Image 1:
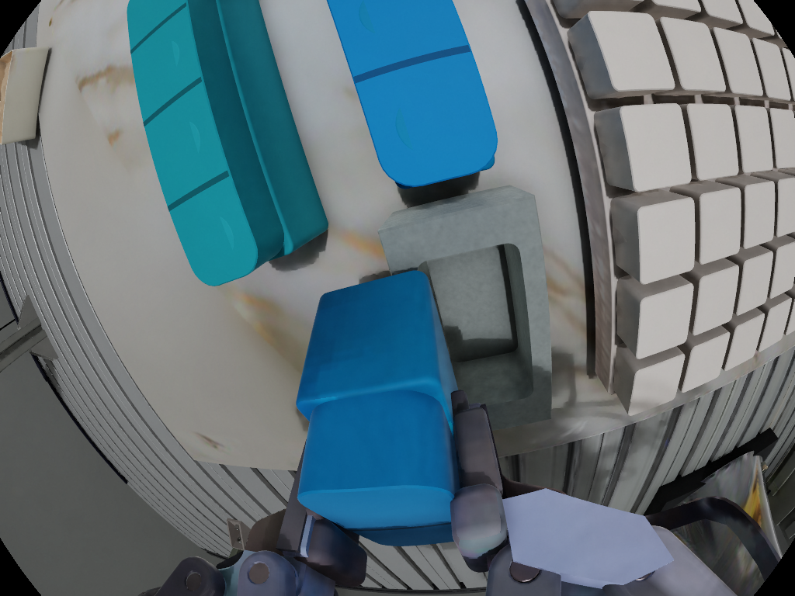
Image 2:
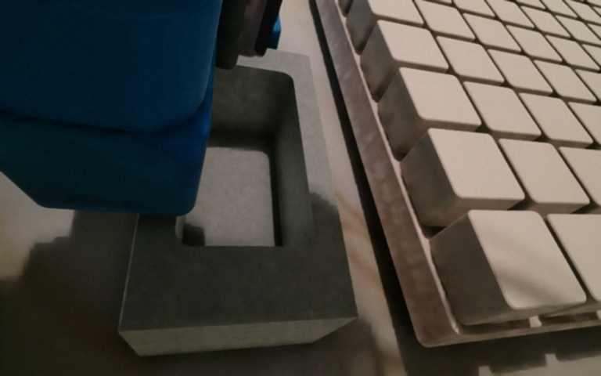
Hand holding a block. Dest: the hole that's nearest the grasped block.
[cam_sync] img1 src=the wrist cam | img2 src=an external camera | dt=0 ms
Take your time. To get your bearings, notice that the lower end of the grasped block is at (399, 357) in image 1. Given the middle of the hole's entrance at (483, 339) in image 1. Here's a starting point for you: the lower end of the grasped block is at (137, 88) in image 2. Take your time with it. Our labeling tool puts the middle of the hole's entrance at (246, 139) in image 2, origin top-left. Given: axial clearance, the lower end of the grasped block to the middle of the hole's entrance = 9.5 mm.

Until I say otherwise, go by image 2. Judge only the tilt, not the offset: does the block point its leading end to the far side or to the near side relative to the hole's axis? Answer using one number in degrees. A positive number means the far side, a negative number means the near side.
14

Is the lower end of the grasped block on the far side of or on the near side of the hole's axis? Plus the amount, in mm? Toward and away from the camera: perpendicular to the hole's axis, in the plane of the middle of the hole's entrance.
6.2 mm to the far side

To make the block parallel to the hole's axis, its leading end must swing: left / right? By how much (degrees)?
4° right

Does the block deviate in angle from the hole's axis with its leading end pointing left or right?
Left

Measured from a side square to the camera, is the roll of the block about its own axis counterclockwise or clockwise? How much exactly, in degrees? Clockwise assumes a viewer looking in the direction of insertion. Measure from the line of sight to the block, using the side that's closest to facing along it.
13° clockwise

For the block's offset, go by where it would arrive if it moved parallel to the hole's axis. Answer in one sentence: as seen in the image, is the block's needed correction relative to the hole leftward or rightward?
Its needed correction is rightward.

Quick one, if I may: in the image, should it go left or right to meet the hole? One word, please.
right
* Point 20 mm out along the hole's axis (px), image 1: (490, 373)
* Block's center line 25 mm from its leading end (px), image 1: (401, 420)
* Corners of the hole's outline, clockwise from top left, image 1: (414, 263), (518, 240), (533, 396), (453, 411)
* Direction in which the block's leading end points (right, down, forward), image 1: [-0.01, -0.60, 0.80]
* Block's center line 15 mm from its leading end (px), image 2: (131, 47)
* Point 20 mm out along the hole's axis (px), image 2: (258, 86)
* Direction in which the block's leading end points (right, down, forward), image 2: [-0.35, 0.32, 0.88]
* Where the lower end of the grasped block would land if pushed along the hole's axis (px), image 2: (141, 115)
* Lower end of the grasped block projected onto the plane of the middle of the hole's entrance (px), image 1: (403, 342)
